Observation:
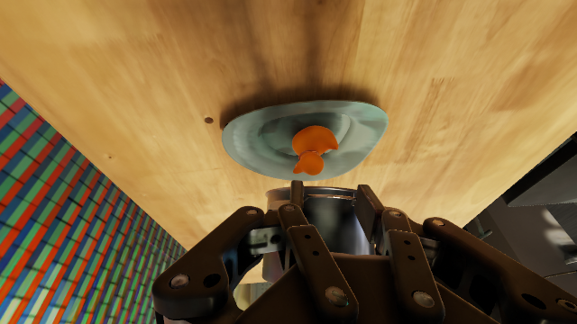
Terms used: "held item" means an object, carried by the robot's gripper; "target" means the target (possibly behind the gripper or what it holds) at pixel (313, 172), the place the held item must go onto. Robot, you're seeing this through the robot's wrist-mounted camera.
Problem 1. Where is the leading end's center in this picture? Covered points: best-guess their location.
x=319, y=196

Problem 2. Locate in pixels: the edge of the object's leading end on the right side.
x=375, y=198

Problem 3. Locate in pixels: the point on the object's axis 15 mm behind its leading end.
x=318, y=213

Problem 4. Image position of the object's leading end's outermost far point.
x=323, y=204

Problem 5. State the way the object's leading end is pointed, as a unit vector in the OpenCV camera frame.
[0.05, -0.95, 0.30]

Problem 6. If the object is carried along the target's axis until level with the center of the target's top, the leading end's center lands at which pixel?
x=313, y=167

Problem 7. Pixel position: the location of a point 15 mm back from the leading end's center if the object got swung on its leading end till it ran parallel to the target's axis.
x=321, y=211

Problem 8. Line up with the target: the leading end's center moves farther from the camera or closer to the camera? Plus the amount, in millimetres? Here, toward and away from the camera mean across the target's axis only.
9 mm farther

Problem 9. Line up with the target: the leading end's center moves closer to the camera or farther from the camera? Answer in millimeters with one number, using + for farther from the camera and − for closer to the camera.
9

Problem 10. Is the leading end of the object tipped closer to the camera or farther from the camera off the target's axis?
closer

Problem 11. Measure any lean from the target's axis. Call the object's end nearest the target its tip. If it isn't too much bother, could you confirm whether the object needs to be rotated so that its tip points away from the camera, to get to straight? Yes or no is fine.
Yes

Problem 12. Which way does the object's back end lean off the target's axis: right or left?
left

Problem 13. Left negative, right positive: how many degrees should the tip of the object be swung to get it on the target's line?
-11°
